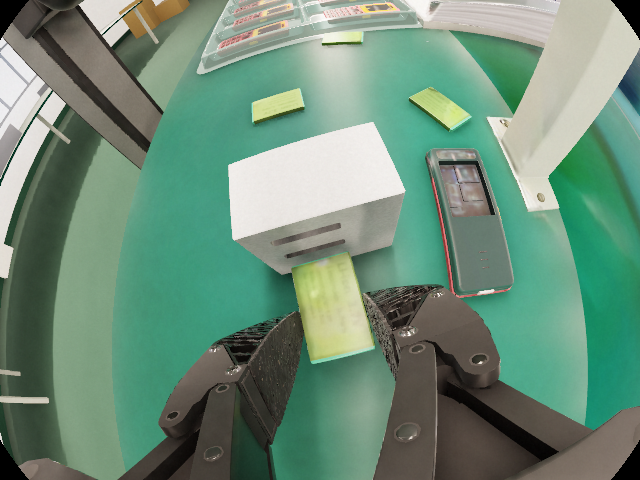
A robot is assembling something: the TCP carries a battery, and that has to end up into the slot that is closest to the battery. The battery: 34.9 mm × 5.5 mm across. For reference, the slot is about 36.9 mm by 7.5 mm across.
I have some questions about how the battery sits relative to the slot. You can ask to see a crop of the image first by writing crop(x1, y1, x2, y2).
crop(210, 180, 420, 390)
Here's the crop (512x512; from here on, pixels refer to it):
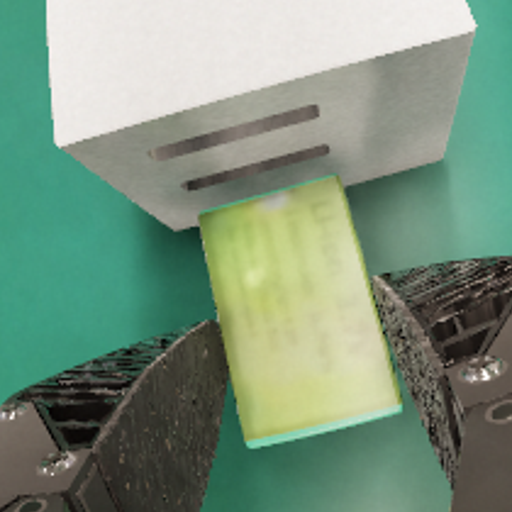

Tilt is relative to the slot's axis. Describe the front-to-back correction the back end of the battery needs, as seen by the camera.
Leaning away from the camera

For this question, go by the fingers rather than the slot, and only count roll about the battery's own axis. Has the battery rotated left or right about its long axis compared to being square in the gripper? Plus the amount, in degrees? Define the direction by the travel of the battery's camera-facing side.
0°

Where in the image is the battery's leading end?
[268, 195]

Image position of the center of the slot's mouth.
[255, 168]

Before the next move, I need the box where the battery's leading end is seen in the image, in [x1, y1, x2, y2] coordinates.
[195, 170, 340, 218]

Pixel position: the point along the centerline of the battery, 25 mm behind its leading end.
[293, 296]

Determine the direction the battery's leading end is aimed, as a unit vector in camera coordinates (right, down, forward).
[-0.22, -0.88, 0.43]

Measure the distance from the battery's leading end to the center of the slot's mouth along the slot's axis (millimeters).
7.3

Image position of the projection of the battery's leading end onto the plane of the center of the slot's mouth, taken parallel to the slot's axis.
[261, 166]

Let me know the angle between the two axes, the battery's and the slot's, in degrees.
4
